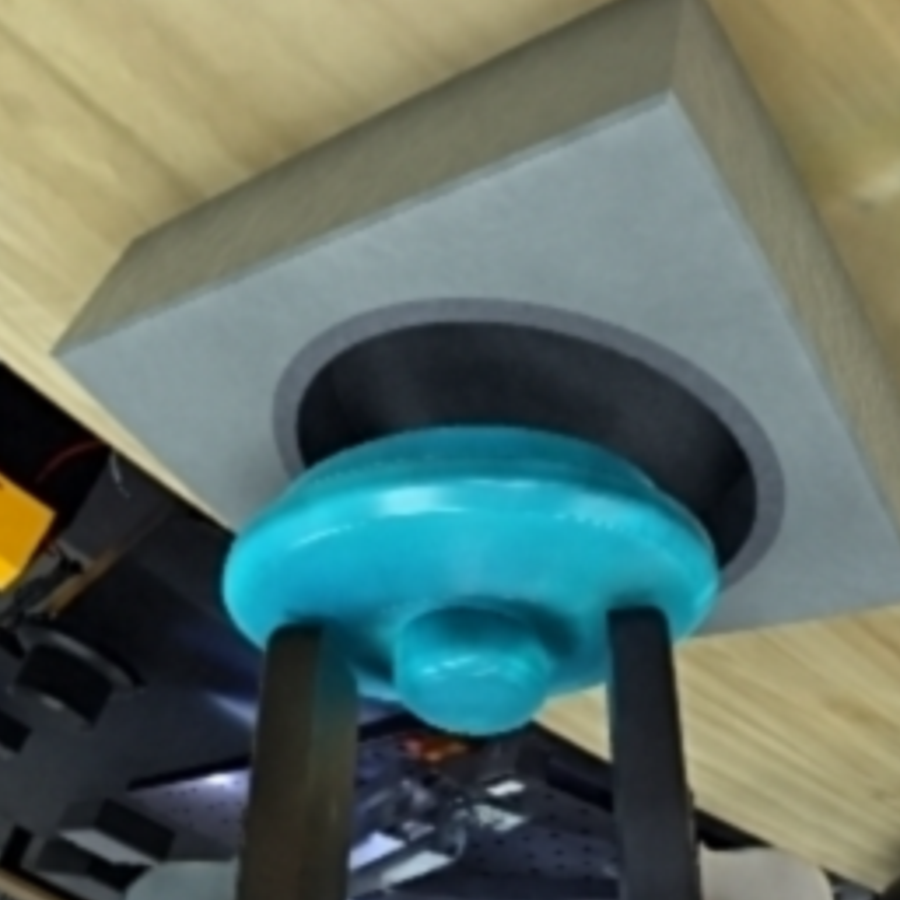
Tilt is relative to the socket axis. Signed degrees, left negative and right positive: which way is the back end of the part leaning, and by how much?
+16°

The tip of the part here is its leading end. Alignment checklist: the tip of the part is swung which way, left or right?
left

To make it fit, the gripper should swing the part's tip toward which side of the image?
Right

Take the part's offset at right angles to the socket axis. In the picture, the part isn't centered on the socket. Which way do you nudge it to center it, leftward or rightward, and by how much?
Rightward, 4 mm

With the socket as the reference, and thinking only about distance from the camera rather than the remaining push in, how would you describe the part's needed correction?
Closer to the camera
